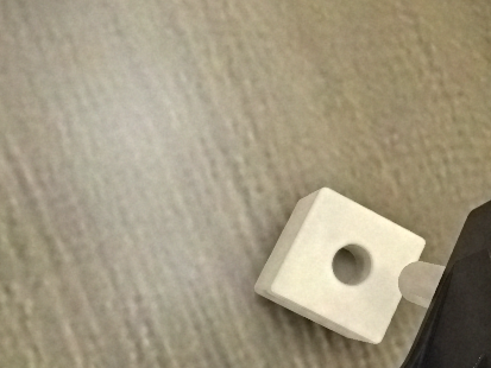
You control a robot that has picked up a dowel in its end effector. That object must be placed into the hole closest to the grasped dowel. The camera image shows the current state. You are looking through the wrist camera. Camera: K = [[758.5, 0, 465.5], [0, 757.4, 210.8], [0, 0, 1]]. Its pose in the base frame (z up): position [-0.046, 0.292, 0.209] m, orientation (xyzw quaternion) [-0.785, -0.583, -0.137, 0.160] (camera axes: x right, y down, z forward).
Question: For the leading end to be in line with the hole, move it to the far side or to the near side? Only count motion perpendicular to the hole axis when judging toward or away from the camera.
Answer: Near side
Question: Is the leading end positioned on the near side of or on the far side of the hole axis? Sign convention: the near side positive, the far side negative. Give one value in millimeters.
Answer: -6.4
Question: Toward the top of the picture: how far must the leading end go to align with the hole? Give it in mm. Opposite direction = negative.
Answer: 4.8
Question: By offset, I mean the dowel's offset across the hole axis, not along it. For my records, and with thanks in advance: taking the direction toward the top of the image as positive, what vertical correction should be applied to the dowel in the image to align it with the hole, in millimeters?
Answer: +4.8 mm
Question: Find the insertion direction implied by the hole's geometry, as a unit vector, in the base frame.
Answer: [0.00, 0.00, -1.00]
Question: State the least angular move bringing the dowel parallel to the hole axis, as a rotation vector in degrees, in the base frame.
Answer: [-4, -5, 0]
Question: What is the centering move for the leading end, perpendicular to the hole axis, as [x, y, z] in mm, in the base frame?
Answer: [-6.2, -5.0, 0.0]
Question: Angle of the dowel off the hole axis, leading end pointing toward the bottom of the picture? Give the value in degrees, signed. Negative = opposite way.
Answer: -6
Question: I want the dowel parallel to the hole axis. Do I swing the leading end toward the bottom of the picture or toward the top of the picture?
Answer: Down
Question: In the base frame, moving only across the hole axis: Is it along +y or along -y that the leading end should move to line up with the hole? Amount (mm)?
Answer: -y, 5.0 mm
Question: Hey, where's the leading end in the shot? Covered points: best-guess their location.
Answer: (417, 281)
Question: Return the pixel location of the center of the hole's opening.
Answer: (353, 264)
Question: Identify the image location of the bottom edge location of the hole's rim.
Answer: (354, 286)
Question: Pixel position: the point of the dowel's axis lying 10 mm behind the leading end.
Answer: (432, 286)
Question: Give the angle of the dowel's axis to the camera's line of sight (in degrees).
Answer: 19°
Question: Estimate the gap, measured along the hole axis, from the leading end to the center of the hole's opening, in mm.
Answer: 27.5 mm
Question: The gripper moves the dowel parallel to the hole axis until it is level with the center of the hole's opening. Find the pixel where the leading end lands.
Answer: (379, 282)
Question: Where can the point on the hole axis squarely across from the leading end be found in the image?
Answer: (387, 261)
